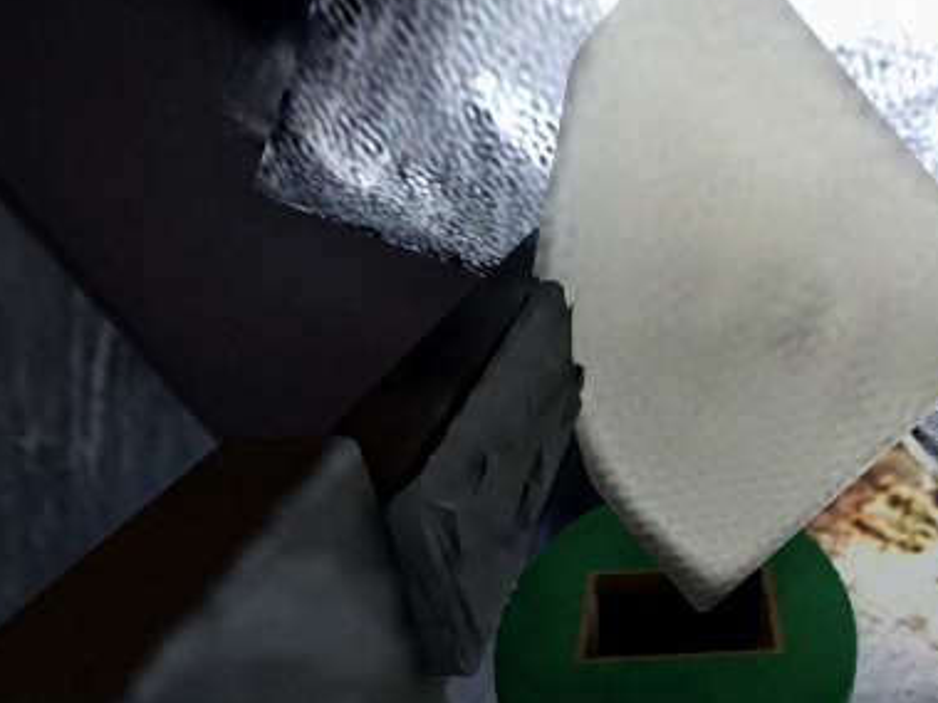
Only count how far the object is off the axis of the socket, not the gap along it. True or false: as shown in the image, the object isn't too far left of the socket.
True
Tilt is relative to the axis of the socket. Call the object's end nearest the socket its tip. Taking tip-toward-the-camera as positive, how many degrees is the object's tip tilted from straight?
-3 degrees
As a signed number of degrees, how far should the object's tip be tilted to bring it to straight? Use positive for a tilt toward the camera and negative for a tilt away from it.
+3°
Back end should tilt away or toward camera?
away
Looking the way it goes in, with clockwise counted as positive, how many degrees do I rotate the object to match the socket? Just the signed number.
-7
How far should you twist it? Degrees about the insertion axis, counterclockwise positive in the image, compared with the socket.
+7
